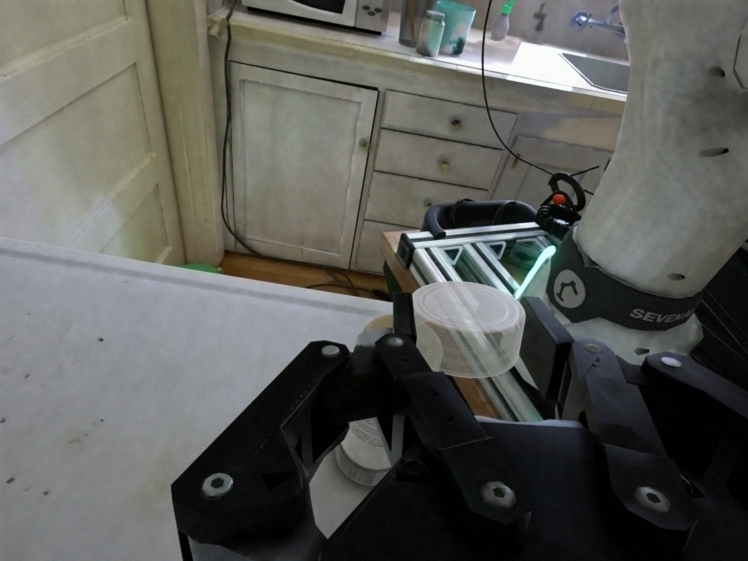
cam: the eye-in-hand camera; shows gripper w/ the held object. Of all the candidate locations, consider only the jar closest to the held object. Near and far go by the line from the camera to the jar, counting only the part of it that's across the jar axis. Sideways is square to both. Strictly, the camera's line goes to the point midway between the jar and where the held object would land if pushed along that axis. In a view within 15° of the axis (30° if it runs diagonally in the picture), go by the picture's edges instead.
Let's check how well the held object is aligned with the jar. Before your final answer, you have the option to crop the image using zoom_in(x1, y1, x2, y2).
zoom_in(280, 210, 620, 550)
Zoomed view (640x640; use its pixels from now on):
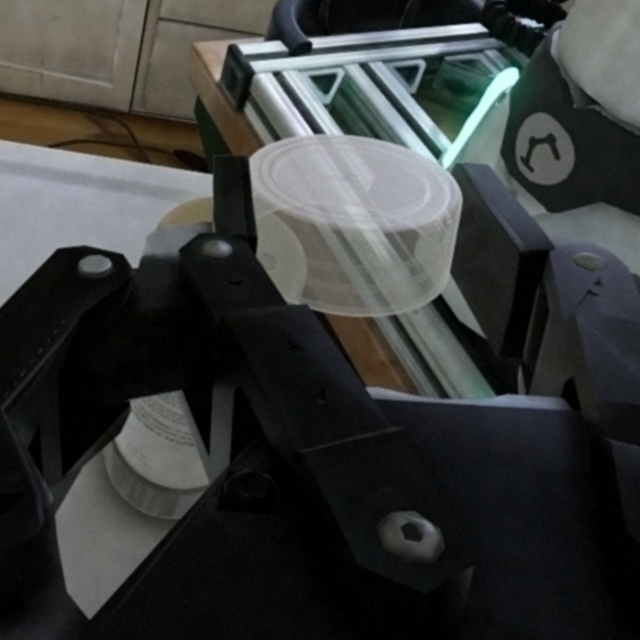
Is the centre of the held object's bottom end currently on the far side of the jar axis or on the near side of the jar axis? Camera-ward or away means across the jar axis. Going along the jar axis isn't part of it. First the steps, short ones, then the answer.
Leading end at [340, 253], jar at [230, 251]
Gap along the axis ≈ 26.4 mm
Pushed straight on, it lands at [308, 326]
Its miss has a component of 41.5 px to the near side
Scale that way ≈ 3.17 px/mm
Offset = 41.5 / 3.17 = 13.1 mm
Answer: Near side
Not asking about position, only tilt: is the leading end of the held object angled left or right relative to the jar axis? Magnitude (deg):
Right, 12°
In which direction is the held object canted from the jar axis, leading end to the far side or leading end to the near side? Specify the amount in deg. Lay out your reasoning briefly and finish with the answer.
Leading end at [340, 253]
10 mm back along its center line: [346, 211]
If it were straight, that would be at [354, 221]
The difference has a component of 7.6 px to the far side
At about 3.31 px/mm, that's 7.6 / 3.31 = 2.3 mm
Its upper end leans asin(2.3 / 10) = 13° that way, so its leading end points to the near side
Answer: Near side, 13°
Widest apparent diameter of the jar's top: 159 px
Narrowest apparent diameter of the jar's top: 118 px
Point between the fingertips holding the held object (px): [343, 194]
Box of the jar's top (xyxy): [153, 194, 307, 317]
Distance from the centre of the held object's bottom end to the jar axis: 26.8 mm
